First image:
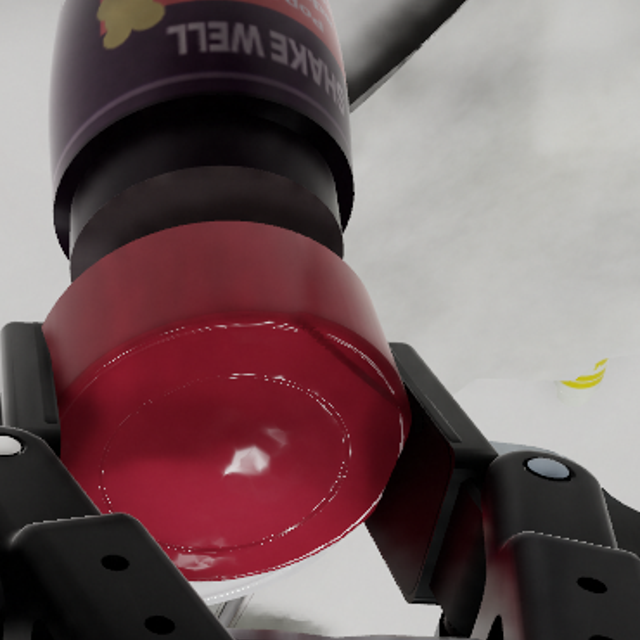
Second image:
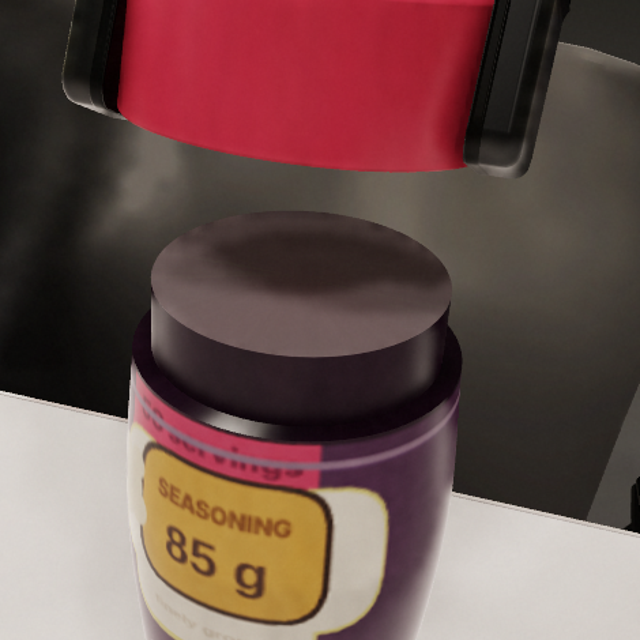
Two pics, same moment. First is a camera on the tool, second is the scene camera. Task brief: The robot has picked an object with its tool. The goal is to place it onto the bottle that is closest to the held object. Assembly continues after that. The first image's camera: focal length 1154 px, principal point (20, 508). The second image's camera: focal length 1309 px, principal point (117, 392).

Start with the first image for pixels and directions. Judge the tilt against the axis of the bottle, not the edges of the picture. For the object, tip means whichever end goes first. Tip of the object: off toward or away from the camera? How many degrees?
Away, 12°

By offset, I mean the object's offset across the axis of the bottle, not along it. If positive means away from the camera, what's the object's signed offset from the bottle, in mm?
-2.9 mm

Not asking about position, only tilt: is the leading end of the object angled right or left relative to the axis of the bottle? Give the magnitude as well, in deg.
left, 5 degrees
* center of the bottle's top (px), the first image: (204, 268)
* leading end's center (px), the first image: (203, 367)
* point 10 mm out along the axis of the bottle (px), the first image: (208, 318)
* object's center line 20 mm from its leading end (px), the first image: (221, 464)
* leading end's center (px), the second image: (300, 126)
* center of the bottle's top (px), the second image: (299, 276)
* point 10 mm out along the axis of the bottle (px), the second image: (303, 212)
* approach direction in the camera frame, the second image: [0.02, 0.83, 0.56]
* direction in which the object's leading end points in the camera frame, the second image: [-0.10, 0.92, 0.38]
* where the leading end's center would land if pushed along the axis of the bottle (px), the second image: (292, 266)
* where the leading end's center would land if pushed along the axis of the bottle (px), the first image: (196, 256)
